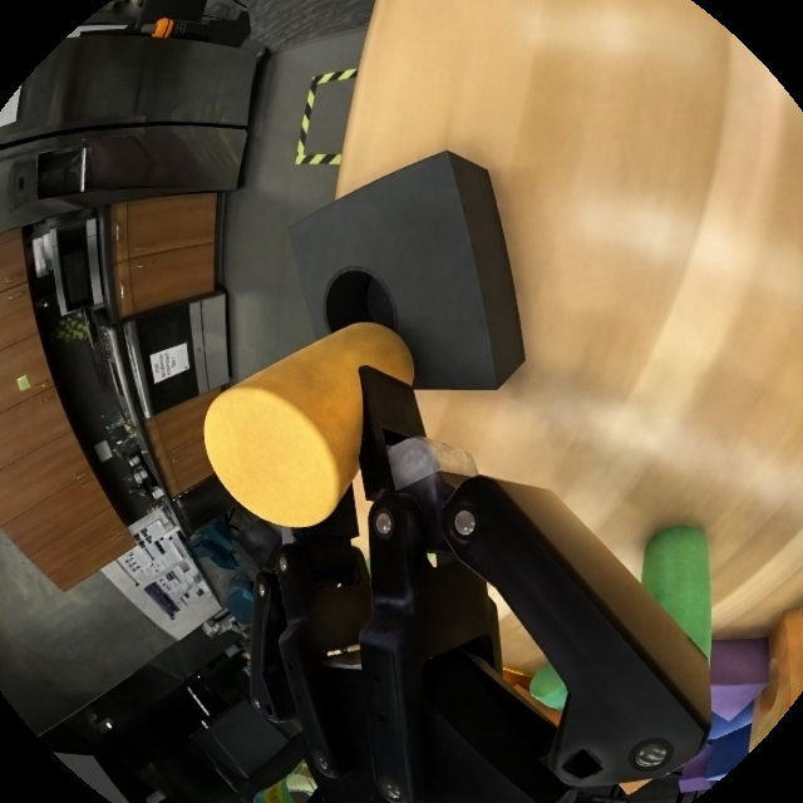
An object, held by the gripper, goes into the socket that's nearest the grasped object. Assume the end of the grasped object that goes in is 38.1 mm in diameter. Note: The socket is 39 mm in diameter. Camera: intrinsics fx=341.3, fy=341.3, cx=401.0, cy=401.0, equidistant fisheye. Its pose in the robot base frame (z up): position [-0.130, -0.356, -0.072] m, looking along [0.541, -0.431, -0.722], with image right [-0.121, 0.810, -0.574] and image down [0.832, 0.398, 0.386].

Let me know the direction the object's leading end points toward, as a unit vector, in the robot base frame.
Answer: [0.13, -0.34, -0.93]
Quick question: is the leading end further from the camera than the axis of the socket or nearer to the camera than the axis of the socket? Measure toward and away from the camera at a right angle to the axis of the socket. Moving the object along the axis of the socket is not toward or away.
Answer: nearer
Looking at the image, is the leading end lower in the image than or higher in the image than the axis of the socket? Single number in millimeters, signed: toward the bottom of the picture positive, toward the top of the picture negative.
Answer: 22.2
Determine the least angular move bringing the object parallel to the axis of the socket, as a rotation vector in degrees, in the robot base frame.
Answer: [20, 8, 0]
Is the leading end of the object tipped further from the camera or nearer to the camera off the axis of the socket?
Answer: further
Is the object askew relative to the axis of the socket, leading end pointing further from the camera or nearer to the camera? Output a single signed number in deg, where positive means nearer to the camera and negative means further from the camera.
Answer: -21
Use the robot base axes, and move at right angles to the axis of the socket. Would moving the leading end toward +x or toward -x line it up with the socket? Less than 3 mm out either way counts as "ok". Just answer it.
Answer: -x
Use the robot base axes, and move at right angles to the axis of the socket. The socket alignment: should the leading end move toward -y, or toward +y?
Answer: -y
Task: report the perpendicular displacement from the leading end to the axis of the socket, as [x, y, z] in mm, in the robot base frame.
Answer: [-16.4, -15.4, 0.0]
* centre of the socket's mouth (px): [357, 315]
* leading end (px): [369, 367]
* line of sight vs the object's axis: 26 degrees
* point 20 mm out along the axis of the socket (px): [322, 326]
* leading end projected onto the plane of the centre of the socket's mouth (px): [381, 361]
